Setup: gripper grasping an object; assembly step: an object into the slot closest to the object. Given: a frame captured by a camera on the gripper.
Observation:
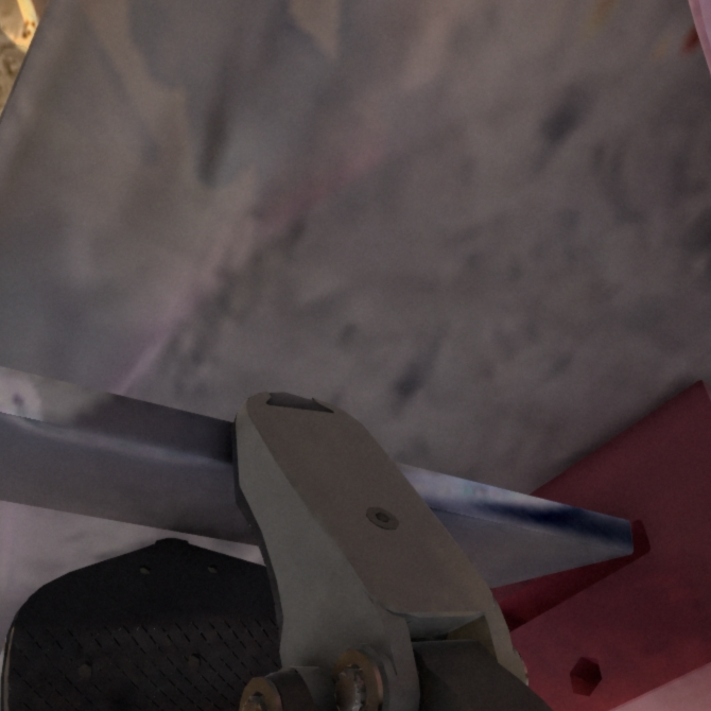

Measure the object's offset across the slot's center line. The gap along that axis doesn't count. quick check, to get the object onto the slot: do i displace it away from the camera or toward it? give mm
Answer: away from the camera, 1.6 mm
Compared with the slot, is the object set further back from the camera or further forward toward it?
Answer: Further forward
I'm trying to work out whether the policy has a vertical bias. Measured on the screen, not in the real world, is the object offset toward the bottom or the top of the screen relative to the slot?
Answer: Top
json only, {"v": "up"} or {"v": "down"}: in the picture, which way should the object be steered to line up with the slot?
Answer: {"v": "down"}
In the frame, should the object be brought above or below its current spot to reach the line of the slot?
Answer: Below
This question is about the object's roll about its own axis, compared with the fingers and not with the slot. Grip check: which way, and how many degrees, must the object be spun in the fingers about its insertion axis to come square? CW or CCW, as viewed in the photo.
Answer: CCW 18°
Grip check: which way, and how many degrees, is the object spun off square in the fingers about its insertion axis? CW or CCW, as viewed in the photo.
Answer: CW 18°
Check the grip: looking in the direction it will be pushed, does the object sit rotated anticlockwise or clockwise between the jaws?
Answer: It sits rotated clockwise between the jaws.
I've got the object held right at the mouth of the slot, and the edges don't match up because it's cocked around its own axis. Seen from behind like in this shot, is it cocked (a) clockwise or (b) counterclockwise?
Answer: a
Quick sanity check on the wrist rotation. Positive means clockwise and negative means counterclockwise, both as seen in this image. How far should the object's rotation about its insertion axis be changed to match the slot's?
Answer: -19°
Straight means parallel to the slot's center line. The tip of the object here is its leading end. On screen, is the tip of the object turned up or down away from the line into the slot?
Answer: up
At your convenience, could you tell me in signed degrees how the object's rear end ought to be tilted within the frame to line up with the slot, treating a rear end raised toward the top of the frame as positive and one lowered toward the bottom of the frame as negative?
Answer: +13°
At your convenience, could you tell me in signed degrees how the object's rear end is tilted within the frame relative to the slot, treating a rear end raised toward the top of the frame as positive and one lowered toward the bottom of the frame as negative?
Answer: -13°
